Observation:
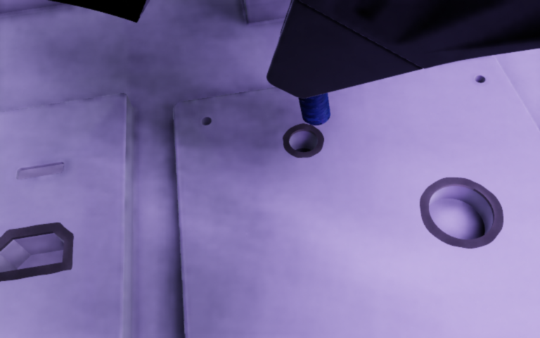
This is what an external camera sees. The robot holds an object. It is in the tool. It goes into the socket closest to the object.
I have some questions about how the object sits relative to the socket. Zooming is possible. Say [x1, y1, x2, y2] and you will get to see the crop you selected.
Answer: [260, 80, 360, 180]
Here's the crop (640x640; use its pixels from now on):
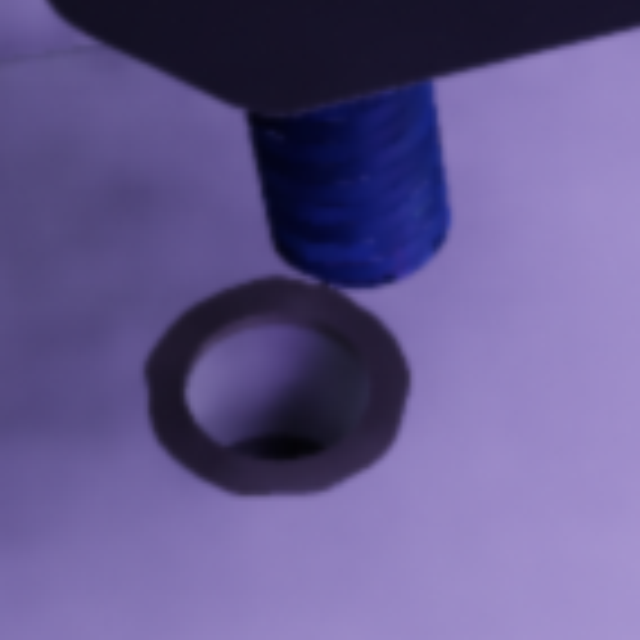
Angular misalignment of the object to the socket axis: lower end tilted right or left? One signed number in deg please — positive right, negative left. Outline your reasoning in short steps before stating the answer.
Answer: Lower end at (361, 226)
10 mm back along its center line: (334, 74)
If it were straight, that would be at (367, 74)
The difference has a component of 32.6 px left
At about 23.63 px/mm, that's 32.6 / 23.63 = 1.4 mm
Its top leans asin(1.4 / 10) = 8° that way, so its lower end points right
Answer: 8
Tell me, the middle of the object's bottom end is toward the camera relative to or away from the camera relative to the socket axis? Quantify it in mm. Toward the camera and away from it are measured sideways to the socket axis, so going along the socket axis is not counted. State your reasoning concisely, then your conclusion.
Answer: Lower end at (361, 226), socket at (277, 385)
Gap along the axis ≈ 10.1 mm
Pushed straight in, it lands at (355, 364)
Its miss has a component of 23.2 px away from the camera
Scale that way ≈ 16.66 px/mm
Offset = 23.2 / 16.66 = 1.4 mm
Answer: Away, 1.4 mm
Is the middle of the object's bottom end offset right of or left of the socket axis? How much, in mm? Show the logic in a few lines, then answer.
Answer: Lower end at (361, 226), socket at (277, 385)
Gap along the axis ≈ 10.1 mm
Pushed straight in, it lands at (355, 364)
Its miss has a component of 77.6 px right
Scale that way ≈ 21.0 px/mm
Offset = 77.6 / 21.0 = 3.7 mm
Answer: Right, 3.7 mm
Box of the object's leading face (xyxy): [272, 158, 450, 297]
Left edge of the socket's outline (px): (184, 384)
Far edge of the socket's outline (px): (279, 312)
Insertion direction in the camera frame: [0.05, 0.56, 0.83]
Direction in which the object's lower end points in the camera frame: [0.19, 0.56, 0.81]
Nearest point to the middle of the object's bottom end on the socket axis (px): (278, 249)
